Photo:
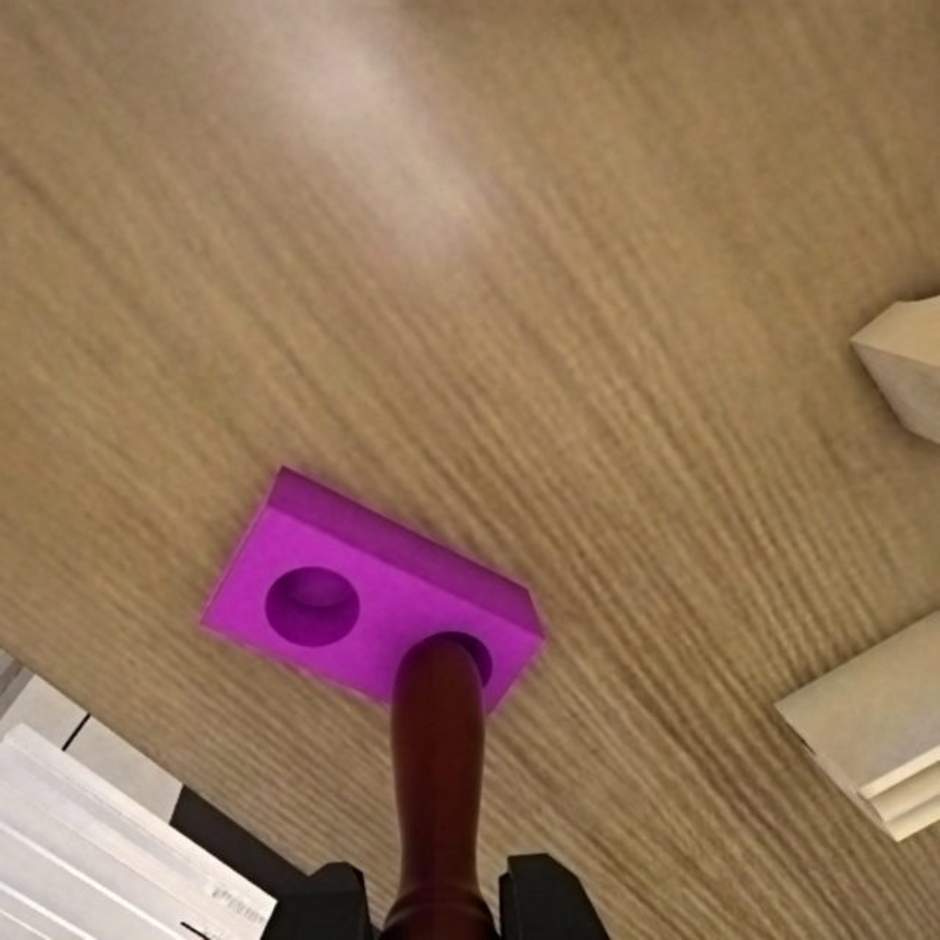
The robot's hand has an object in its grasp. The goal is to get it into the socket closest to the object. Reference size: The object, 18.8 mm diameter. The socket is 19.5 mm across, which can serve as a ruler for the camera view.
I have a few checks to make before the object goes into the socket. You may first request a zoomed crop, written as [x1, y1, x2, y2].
[190, 530, 590, 930]
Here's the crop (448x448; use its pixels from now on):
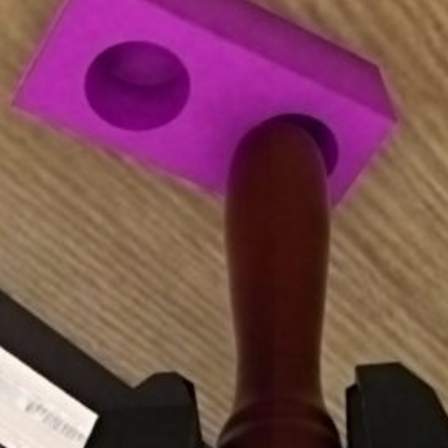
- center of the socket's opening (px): (289, 155)
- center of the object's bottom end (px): (276, 155)
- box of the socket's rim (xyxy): [240, 113, 338, 195]
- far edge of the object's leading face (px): (280, 190)
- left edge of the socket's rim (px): (240, 161)
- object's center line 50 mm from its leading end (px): (278, 393)
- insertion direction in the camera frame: [-0.10, -0.36, 0.93]
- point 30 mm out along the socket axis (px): (303, 271)
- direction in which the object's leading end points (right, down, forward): [-0.05, -0.37, 0.93]
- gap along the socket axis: 2.6 mm
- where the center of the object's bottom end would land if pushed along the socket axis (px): (275, 147)
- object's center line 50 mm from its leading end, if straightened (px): (298, 389)
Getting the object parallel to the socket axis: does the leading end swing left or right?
left
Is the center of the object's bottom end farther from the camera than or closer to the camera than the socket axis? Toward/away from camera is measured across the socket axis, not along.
closer
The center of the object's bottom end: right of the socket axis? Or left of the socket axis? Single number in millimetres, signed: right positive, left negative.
-2.6
